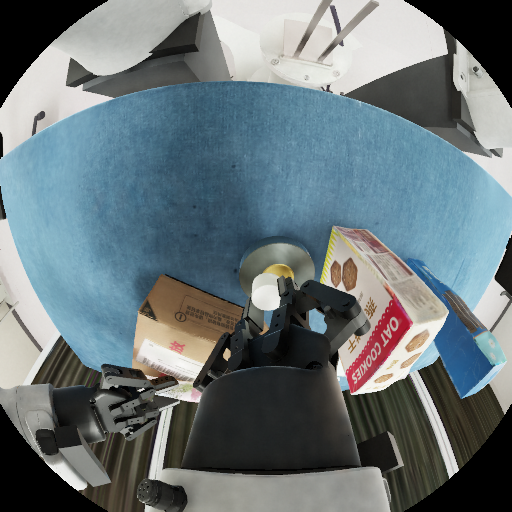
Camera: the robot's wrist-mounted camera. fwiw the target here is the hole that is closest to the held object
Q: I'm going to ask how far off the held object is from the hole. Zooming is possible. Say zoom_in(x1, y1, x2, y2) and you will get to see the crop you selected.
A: zoom_in(220, 240, 330, 350)
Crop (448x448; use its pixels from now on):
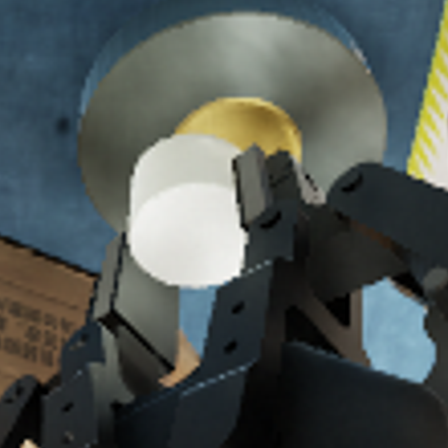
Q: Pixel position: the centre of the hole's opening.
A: (235, 154)
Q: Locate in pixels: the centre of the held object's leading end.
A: (191, 180)
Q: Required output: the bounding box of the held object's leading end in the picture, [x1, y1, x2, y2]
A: [132, 131, 250, 225]
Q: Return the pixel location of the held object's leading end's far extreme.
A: (199, 224)
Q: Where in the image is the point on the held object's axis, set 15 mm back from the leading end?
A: (195, 217)
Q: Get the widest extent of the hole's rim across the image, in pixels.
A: 123
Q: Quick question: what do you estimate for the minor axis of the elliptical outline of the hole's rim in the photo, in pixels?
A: 99
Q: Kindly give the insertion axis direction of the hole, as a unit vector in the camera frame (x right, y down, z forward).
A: [-0.02, -0.48, 0.87]
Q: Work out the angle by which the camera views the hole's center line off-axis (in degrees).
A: 36
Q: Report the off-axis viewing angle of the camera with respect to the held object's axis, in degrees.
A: 38
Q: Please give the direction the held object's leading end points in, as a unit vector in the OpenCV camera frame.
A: [-0.02, -0.49, 0.87]
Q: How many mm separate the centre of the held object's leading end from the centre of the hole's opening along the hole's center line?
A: 13.9 mm
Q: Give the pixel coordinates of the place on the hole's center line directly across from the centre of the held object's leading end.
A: (241, 184)
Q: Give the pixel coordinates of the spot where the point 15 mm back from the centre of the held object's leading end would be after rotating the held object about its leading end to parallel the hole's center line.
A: (195, 216)
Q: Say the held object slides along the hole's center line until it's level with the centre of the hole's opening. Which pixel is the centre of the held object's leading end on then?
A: (188, 150)
